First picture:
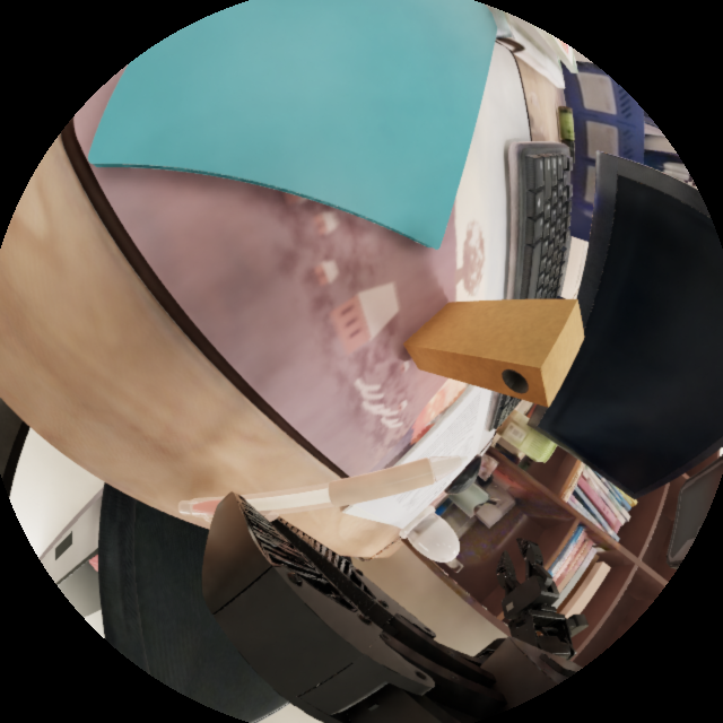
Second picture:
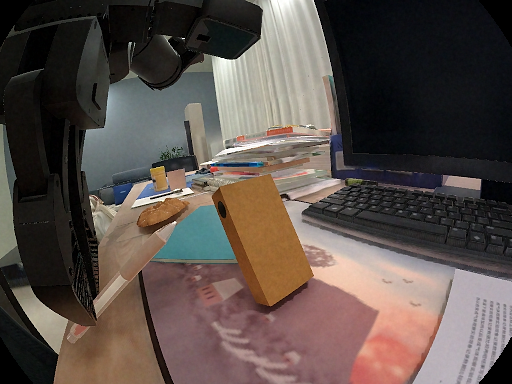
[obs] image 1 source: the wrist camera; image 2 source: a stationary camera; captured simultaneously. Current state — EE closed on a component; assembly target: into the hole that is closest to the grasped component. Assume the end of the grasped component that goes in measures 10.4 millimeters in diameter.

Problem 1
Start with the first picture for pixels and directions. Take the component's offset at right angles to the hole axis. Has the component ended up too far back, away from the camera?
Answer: Yes
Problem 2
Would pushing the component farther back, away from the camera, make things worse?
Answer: Yes
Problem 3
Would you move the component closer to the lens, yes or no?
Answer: Yes
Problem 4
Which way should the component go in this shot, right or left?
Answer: It should go left.
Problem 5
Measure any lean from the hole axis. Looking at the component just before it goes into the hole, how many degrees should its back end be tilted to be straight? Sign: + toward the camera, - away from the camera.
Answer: +2.7°
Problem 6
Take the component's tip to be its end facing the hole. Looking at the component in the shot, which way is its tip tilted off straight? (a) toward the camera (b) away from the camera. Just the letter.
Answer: a
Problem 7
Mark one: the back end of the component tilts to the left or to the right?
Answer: left
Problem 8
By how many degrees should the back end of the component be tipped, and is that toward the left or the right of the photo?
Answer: 29.5°, toward the right.
